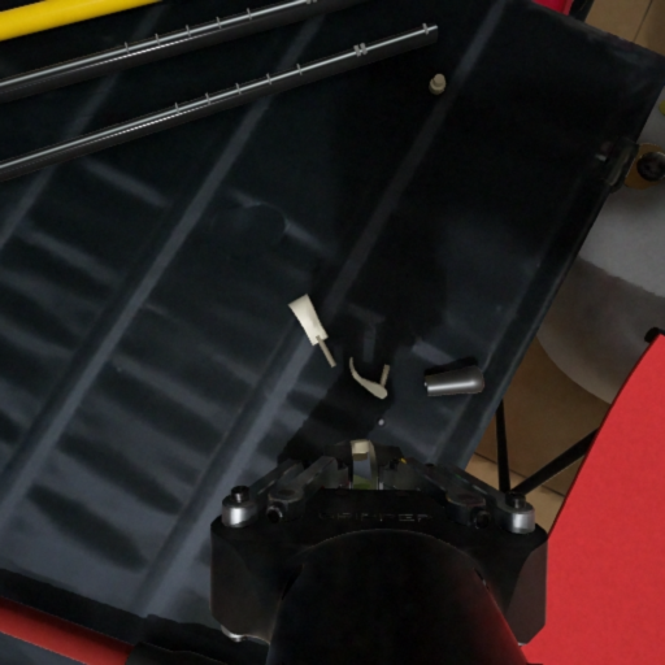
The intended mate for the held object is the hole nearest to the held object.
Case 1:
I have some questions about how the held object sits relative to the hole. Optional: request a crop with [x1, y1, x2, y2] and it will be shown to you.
[290, 400, 420, 530]
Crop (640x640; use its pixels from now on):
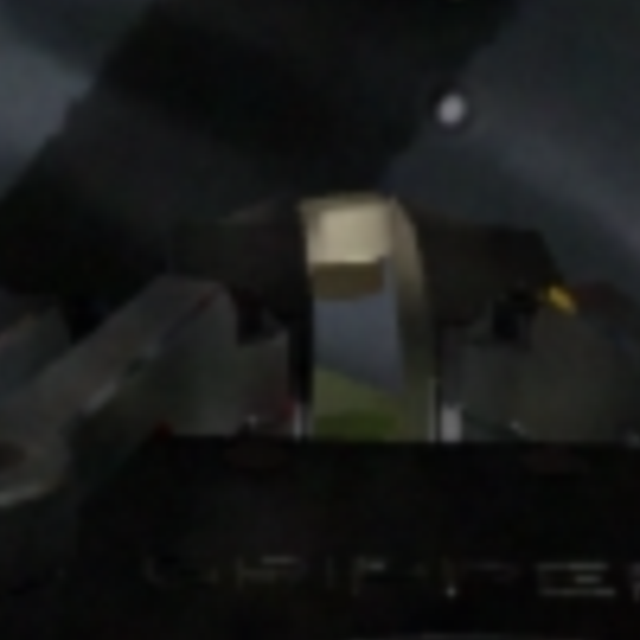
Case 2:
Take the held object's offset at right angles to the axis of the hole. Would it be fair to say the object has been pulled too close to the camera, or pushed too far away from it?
pushed
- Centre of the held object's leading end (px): [348, 293]
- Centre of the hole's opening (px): [340, 429]
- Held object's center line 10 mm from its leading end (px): [337, 202]
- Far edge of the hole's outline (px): [338, 413]
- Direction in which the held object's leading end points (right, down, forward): [0.11, 0.98, -0.15]
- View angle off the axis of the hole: 75.7°
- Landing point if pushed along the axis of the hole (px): [363, 407]
